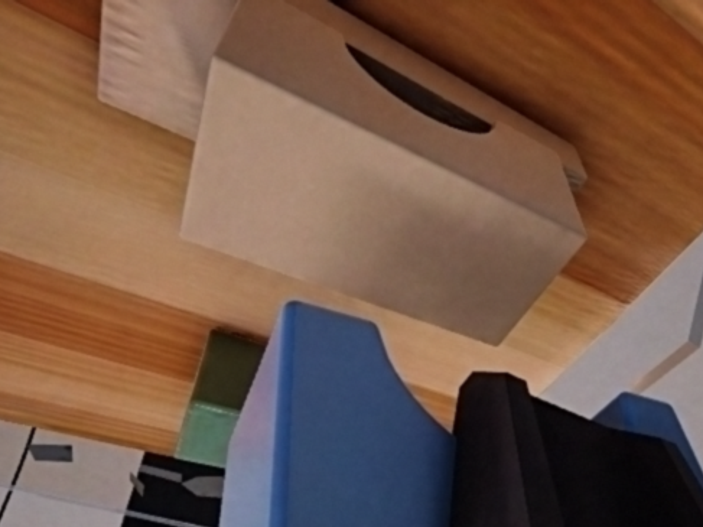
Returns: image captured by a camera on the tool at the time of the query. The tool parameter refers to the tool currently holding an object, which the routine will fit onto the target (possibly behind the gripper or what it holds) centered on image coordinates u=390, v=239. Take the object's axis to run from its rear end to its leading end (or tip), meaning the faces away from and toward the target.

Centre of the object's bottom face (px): (463, 419)
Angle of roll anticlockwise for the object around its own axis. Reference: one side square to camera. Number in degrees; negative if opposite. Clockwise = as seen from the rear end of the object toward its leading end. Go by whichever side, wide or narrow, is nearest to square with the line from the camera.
-36
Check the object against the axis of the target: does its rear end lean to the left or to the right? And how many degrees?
4° right
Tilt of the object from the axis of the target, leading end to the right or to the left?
Left
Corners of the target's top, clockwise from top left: (207, 50), (592, 238), (498, 351), (174, 239)
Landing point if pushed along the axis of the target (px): (449, 288)
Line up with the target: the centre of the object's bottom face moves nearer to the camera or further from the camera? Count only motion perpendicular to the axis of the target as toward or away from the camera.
Nearer
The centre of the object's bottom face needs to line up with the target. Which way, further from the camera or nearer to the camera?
Nearer
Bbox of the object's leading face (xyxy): [228, 292, 673, 488]
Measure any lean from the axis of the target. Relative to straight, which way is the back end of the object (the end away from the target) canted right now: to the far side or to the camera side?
Far side
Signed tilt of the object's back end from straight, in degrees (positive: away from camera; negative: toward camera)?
+2°
